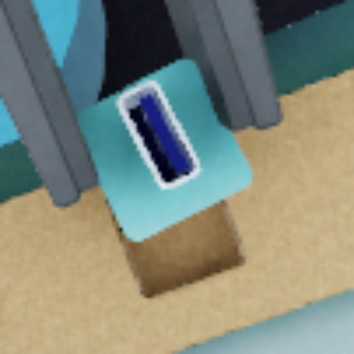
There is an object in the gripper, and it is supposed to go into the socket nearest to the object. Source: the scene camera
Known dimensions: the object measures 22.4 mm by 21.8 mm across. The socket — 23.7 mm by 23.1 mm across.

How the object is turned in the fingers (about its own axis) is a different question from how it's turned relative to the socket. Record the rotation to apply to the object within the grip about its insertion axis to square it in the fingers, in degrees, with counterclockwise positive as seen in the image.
-6°
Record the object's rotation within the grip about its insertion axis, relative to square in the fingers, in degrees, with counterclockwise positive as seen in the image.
+6°
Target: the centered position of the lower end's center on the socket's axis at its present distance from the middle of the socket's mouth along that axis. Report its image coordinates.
(174, 214)
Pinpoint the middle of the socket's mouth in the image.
(175, 227)
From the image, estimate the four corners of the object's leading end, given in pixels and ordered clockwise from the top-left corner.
(68, 121), (189, 57), (255, 182), (132, 245)
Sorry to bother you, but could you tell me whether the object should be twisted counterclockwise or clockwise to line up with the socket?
Clockwise
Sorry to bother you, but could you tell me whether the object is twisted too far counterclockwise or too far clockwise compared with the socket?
Counterclockwise
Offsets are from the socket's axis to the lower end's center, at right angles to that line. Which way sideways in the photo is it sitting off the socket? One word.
left
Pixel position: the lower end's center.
(160, 151)
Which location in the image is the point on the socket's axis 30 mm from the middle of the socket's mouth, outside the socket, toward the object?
(174, 216)
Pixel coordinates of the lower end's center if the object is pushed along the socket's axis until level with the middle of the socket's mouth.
(164, 178)
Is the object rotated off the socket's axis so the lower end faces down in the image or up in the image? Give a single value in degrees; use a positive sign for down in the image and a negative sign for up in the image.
-4
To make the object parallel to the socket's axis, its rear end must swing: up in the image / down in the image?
up
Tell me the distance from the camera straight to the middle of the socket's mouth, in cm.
14.9 cm
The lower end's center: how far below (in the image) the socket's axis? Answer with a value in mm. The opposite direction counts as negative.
-10
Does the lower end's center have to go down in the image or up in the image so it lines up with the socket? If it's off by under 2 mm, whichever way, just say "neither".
down
